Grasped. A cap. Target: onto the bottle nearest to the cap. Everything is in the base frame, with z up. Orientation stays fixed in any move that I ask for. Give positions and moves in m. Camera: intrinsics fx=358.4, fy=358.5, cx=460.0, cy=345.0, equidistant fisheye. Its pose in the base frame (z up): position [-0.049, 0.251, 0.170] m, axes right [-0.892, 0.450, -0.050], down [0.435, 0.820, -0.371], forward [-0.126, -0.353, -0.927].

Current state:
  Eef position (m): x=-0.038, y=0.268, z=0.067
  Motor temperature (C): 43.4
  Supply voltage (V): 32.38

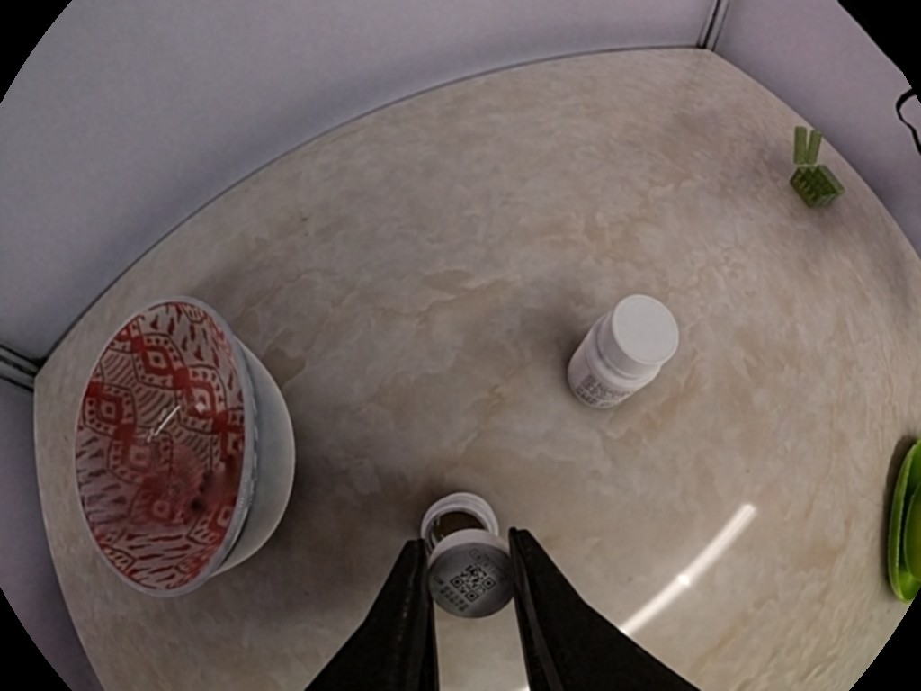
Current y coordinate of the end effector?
0.268 m

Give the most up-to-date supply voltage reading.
32.38 V
